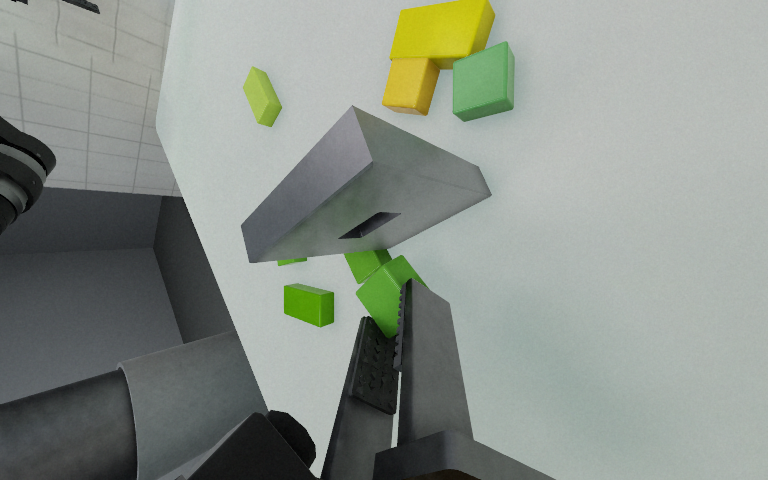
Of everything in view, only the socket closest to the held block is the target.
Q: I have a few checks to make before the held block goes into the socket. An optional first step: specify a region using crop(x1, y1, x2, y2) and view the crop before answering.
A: crop(290, 170, 460, 340)
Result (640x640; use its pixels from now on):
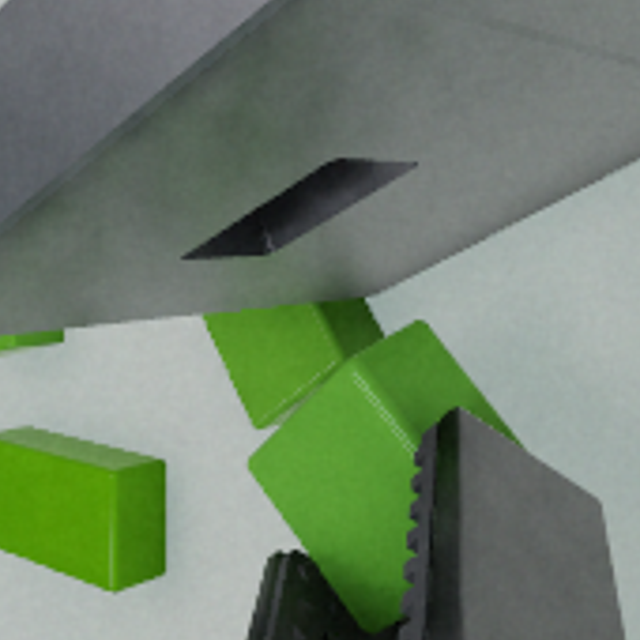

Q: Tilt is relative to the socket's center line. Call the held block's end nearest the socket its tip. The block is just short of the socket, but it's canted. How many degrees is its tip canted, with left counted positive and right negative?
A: +18°

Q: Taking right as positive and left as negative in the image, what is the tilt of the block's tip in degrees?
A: -18°

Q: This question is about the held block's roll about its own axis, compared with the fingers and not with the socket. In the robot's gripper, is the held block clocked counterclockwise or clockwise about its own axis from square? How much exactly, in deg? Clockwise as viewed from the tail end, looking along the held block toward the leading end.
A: 8 degrees counterclockwise

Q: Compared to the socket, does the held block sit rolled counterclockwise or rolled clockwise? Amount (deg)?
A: 7 degrees counterclockwise

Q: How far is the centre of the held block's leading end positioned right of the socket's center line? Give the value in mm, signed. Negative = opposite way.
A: -3.6

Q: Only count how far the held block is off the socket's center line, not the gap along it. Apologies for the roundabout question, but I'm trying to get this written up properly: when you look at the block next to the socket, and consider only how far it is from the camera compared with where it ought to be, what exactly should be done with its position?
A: Move it closer to the camera

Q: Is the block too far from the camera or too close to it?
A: Too far from the camera, by 11.3 mm.
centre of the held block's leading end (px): (329, 390)
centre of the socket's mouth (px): (297, 212)
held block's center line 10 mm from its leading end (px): (375, 450)
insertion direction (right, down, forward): [-0.33, -0.92, 0.22]
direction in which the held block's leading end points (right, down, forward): [-0.60, -0.77, 0.20]
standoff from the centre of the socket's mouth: 21.7 mm
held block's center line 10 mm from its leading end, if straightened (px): (354, 461)
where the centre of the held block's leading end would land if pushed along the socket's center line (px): (279, 242)
